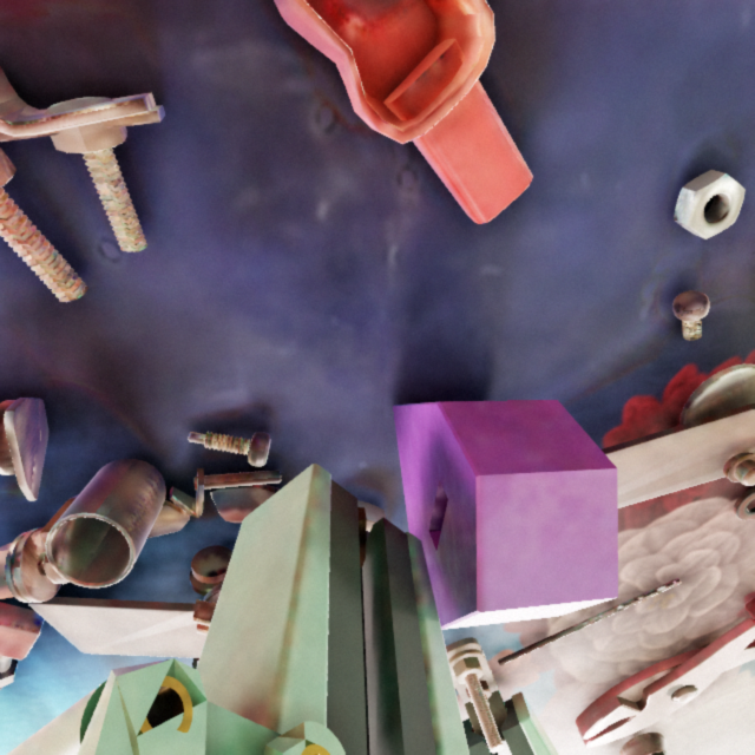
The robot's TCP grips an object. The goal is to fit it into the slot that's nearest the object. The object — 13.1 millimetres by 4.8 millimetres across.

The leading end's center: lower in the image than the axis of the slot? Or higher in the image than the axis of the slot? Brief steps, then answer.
Leading end at (364, 537), slot at (437, 516)
Gap along the axis ≈ 13.8 mm
Pushed straight in, it lands at (427, 533)
Its miss has a component of 16.4 px down in the image
Scale that way ≈ 4.92 px/mm
Offset = 16.4 / 4.92 = 3.3 mm
Answer: Lower
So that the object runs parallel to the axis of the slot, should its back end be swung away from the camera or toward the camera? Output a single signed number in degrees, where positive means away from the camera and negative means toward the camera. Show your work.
Leading end at (364, 537)
10 mm back along its center line: (317, 541)
If it were straight, that would be at (317, 541)
The difference has a component of 0.6 px away from the camera
At about 0.57 px/mm, that's 0.6 / 0.57 = 1.1 mm
Its back end leans asin(1.1 / 10) = 6° that way, so its leading end points toward the camera
Answer: -6
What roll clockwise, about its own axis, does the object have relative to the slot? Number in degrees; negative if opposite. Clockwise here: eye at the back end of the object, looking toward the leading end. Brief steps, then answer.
Across its leading end, its midline runs from (364, 561) to (365, 513)
Matched to the slot, that would run from (364, 559) to (365, 514)
So it's rolled about 4° counterclockwise
Answer: -4
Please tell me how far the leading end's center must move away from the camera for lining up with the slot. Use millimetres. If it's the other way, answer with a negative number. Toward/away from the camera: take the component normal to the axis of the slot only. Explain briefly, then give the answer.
Leading end at (364, 537), slot at (437, 516)
Gap along the axis ≈ 13.8 mm
Pushed straight in, it lands at (427, 533)
Its miss has a component of 12.2 px away from the camera
Scale that way ≈ 1.47 px/mm
Offset = 12.2 / 1.47 = 8.3 mm
Answer: -8.3
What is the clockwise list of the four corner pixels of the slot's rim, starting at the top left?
(439, 479), (448, 499), (436, 551), (428, 531)
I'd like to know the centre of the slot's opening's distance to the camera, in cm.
12.0 cm
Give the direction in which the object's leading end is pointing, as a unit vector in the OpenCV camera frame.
[0.99, -0.03, 0.13]
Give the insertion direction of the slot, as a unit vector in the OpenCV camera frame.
[0.97, -0.01, 0.23]
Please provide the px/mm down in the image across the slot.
5.1
